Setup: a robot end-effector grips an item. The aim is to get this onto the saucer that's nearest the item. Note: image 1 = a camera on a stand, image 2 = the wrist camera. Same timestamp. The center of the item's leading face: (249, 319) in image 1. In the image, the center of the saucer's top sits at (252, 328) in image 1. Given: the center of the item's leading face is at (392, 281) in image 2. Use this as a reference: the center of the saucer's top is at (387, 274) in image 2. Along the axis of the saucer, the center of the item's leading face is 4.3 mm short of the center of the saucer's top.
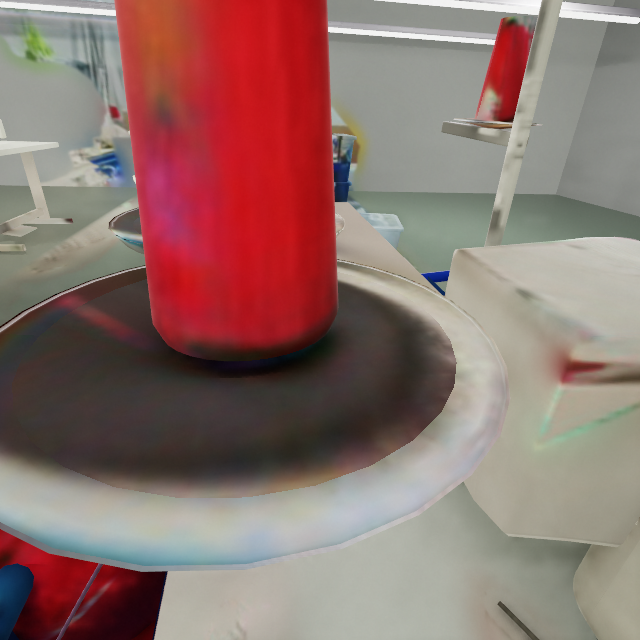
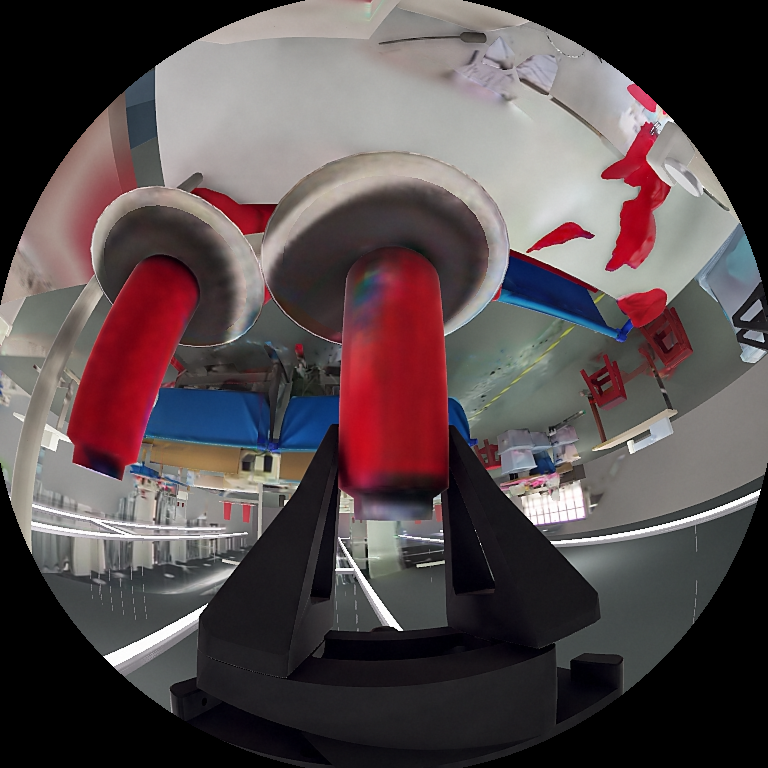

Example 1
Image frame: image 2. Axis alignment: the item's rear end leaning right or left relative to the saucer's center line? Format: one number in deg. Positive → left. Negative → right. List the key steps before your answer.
Leading end at (392, 281)
50 mm back along its center line: (393, 362)
If it were straight, that would be at (401, 361)
The difference has a component of 8.6 px left
At about 2.49 px/mm, that's 8.6 / 2.49 = 3.5 mm
Its rear end leans asin(3.5 / 50) = 4° that way, so its leading end points right
=> 4

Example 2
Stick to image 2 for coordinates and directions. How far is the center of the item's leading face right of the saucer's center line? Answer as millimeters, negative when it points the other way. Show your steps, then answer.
Leading end at (392, 281), saucer at (387, 274)
Gap along the axis ≈ 4.3 mm
Pushed straight on, it lands at (392, 276)
Its miss has a component of 4.5 px right
Scale that way ≈ 1.91 px/mm
Offset = 4.5 / 1.91 = 2.4 mm
=> 2.4

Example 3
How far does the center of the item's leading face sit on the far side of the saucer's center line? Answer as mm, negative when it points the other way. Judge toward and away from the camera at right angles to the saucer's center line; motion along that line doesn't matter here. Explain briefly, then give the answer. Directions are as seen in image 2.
Image 2: leading end at (392, 281), saucer at (387, 274)
Image 1: leading end at (249, 319), saucer at (252, 328)
Let g be the gap along the axis, d the offset away from image 2's camera, and s the offset to the right in image 2
s ≈ 2.3 mm
In image 2 it looks 3.8 mm out along the axis: 0.62 g + 0.79 d - 0.01 s = 3.8
In image 1 it looks 2.5 mm out along the axis: 0.88 g - 0.14 d - 0.46 s = 2.5
Solving: g = 4.3 mm, d = 1.5 mm
=> 1.5
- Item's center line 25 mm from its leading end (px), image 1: (242, 225)
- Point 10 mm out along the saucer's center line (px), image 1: (251, 296)
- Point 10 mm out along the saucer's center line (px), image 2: (388, 286)
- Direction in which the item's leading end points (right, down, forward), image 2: [0.01, -0.88, 0.48]
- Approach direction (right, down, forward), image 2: [-0.05, -0.87, 0.48]
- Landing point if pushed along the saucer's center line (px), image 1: (250, 333)

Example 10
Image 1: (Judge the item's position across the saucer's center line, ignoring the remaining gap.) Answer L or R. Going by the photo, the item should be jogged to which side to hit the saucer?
R

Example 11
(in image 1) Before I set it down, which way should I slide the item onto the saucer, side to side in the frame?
Right
